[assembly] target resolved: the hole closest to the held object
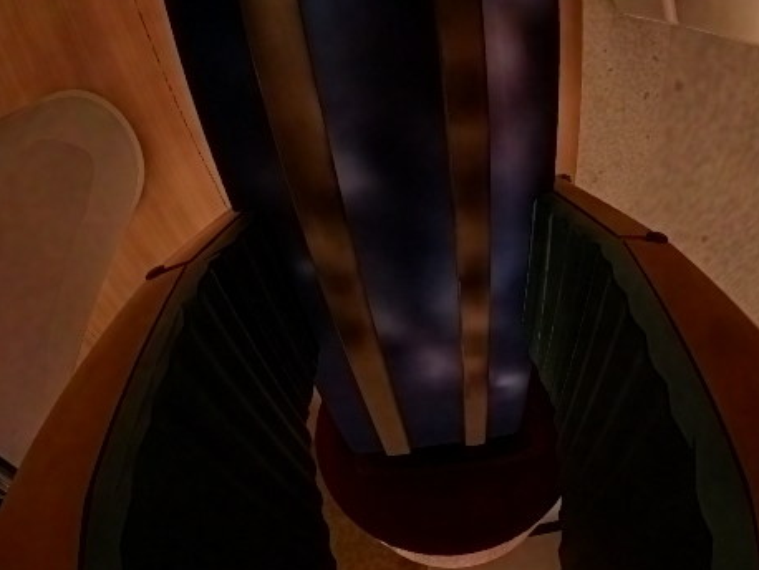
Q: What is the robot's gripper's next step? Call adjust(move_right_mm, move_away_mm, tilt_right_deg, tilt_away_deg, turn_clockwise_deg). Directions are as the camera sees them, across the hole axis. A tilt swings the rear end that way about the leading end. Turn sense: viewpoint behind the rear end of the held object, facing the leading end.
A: adjust(4.4, 0.2, -1, -5, 1)
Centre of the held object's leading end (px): x=431, y=409
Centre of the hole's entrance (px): x=446, y=418
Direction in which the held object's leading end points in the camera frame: [0.11, 0.71, 0.70]
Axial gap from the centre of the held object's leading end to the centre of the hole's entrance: 9 mm
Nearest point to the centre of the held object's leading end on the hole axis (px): x=444, y=406
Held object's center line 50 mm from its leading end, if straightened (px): x=413, y=316
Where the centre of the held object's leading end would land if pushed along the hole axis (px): x=434, y=420
